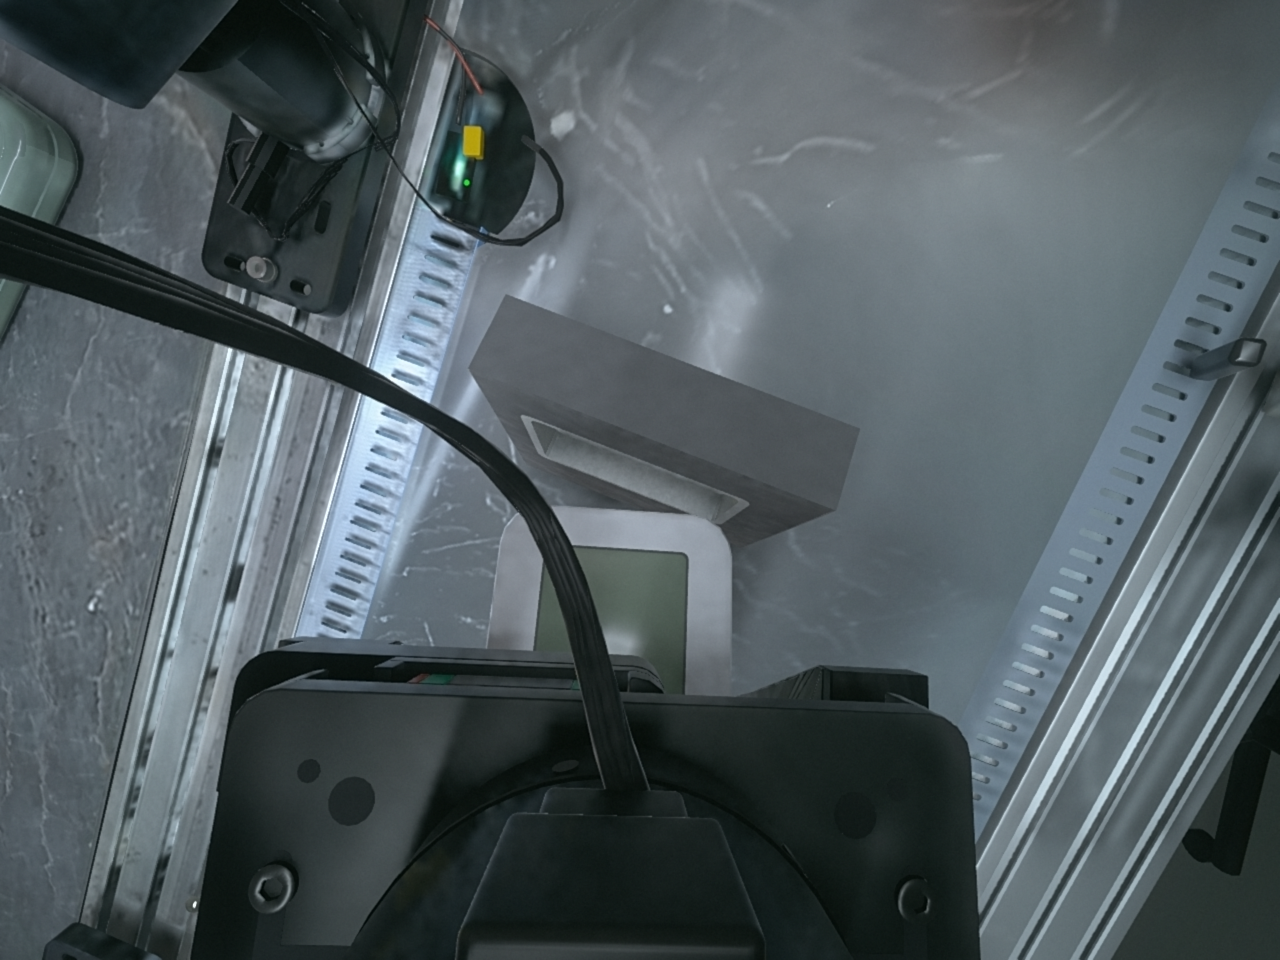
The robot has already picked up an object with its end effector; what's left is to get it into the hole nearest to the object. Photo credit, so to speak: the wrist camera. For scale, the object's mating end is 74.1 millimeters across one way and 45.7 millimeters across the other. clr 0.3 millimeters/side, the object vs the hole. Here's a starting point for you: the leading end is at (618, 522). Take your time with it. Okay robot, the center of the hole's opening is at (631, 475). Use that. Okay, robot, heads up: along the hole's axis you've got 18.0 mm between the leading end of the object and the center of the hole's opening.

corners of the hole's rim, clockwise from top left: (529, 418), (740, 500), (712, 521), (546, 456)
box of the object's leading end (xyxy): [526, 501, 711, 538]
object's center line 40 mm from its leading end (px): (610, 636)
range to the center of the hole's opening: 19.2 cm
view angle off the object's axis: 78°
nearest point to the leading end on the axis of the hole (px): (613, 520)
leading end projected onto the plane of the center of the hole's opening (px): (636, 477)
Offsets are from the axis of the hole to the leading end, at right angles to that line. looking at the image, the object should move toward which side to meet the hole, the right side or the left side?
the left side
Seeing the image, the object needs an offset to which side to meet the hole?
The left
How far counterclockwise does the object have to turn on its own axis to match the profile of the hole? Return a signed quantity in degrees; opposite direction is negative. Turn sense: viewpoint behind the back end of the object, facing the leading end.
0
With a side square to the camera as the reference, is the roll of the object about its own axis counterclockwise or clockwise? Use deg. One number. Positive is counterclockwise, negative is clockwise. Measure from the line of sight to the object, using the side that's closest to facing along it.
-1
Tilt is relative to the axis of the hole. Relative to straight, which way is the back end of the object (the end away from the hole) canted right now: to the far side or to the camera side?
Camera side
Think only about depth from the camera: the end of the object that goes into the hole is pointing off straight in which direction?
Away from the camera
